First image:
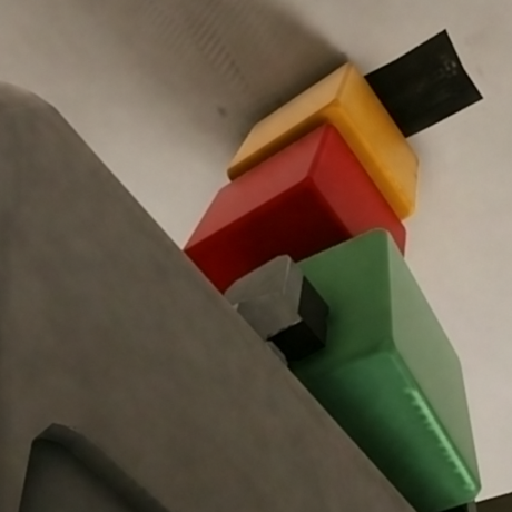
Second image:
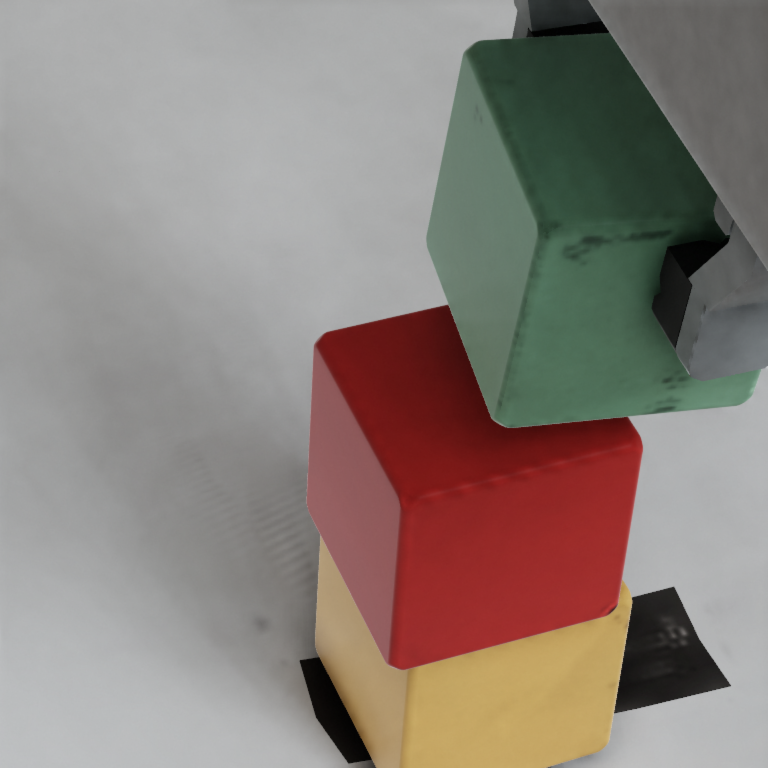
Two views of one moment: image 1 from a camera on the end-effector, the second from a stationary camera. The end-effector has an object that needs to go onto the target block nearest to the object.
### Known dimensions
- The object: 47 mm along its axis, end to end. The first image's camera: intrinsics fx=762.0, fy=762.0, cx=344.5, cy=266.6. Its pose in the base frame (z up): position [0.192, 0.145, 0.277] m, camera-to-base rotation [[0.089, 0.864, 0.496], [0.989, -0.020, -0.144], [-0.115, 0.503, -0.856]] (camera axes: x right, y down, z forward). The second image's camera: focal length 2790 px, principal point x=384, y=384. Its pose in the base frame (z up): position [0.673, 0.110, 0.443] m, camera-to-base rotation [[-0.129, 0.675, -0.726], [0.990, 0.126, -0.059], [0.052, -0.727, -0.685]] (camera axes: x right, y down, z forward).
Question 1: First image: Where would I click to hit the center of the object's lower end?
x=342, y=328
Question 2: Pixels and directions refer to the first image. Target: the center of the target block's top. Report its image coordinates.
x=288, y=282
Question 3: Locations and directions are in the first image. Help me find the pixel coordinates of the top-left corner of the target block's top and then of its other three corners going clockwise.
x=174, y=257, x=308, y=177, x=402, y=306, x=272, y=371
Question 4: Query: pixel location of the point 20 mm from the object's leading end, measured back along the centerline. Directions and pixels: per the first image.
x=340, y=378
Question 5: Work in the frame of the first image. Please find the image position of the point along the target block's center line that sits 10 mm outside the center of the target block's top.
x=282, y=301
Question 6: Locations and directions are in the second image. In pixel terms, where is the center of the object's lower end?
x=584, y=324
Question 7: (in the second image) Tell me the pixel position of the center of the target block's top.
x=476, y=385
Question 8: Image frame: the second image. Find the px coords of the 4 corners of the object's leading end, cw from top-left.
x=421, y=242, x=666, y=223, x=752, y=408, x=493, y=433
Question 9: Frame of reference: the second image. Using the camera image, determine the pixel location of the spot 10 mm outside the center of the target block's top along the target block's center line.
x=481, y=345
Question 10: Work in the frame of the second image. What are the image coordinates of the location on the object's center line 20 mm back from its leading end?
x=605, y=241
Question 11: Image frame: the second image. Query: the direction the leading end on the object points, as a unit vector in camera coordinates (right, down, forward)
[-0.14, 0.69, 0.71]
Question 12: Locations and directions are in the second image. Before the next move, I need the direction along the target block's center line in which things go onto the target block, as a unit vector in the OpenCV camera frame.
[-0.05, 0.73, 0.68]
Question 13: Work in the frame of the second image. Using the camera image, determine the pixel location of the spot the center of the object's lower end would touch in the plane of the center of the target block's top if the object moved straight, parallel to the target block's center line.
x=572, y=406
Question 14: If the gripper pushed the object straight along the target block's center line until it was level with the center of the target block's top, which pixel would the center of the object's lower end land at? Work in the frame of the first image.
x=351, y=287
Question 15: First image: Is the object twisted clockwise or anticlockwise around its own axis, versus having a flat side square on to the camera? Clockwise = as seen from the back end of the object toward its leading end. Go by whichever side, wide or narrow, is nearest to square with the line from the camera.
anticlockwise
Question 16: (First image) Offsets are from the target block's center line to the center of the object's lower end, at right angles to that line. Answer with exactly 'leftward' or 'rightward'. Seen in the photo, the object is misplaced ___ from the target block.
rightward
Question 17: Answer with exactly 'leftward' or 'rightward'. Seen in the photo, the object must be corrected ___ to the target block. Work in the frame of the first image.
leftward
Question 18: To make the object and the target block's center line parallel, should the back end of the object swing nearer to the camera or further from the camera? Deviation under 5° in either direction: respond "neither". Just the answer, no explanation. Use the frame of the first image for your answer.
neither
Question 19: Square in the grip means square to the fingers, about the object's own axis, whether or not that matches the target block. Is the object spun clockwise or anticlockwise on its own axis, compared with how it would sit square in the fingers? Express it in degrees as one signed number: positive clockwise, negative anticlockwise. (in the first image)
6.6
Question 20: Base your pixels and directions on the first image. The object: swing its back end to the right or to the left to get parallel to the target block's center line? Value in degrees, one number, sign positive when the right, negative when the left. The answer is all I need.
-5.5
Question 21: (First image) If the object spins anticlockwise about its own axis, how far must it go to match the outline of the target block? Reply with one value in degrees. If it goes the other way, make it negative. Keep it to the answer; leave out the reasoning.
6.9
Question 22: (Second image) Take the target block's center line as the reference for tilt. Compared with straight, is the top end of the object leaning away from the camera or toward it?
Toward
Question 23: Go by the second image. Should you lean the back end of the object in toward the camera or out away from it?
away
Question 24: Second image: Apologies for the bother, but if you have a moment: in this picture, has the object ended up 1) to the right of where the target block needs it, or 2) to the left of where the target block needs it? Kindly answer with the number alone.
1
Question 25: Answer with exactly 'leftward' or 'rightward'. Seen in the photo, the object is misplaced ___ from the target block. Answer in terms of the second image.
rightward
